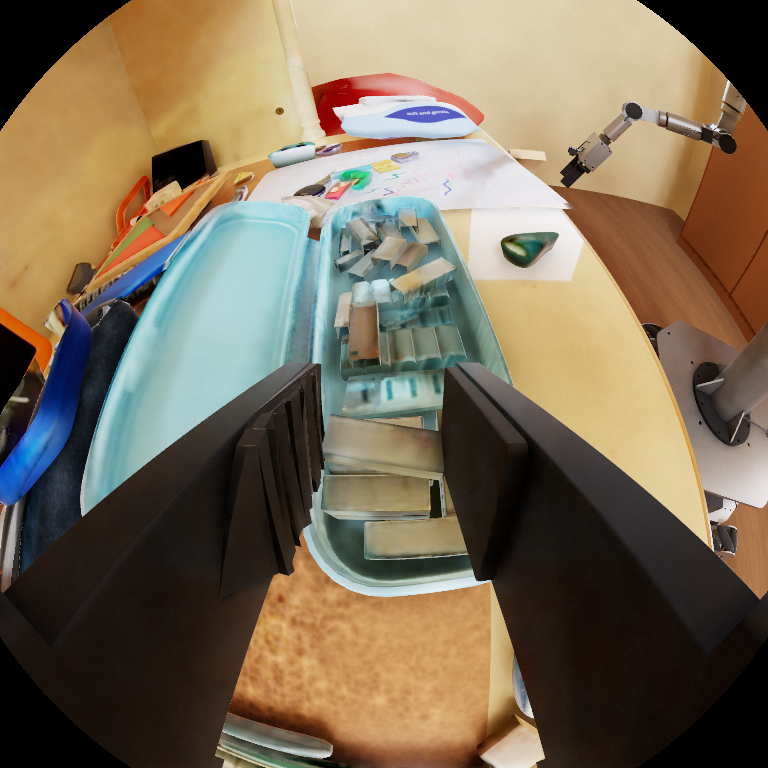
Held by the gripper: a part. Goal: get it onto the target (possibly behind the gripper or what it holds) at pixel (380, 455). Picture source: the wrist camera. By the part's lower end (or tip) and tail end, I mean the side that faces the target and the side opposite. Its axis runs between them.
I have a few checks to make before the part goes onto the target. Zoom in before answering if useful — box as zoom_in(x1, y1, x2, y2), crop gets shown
zoom_in(300, 350, 510, 560)
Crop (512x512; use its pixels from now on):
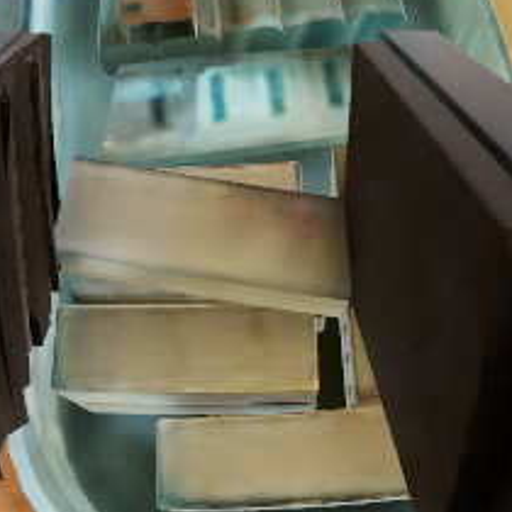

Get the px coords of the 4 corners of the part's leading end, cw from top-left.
(82, 180), (350, 223), (339, 317), (57, 269)

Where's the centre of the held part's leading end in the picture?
(205, 248)

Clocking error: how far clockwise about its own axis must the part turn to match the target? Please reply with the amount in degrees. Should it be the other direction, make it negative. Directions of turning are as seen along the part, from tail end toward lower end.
-9

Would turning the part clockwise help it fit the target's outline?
No.

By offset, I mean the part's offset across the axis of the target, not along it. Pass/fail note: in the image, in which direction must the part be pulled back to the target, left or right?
Left

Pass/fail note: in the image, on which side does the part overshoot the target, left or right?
Right

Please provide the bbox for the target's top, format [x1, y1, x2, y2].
[67, 210, 329, 301]

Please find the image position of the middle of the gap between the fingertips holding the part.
(201, 159)

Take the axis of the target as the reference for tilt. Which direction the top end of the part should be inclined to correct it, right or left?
It should be inclined to the left.

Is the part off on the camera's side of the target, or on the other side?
the camera's side

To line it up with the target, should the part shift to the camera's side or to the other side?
the other side

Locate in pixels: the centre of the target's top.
(196, 257)

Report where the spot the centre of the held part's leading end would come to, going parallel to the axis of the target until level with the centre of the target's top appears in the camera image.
(213, 269)

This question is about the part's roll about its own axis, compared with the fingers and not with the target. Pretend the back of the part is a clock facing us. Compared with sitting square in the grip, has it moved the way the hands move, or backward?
It has moved the way the hands move, 10°.

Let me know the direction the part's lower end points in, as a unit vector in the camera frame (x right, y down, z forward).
[0.00, 0.56, 0.83]

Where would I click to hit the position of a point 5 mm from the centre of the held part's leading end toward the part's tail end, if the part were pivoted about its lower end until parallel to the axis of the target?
(200, 232)

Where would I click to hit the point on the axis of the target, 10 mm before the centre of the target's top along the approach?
(185, 229)

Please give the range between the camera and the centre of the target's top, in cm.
9.9 cm
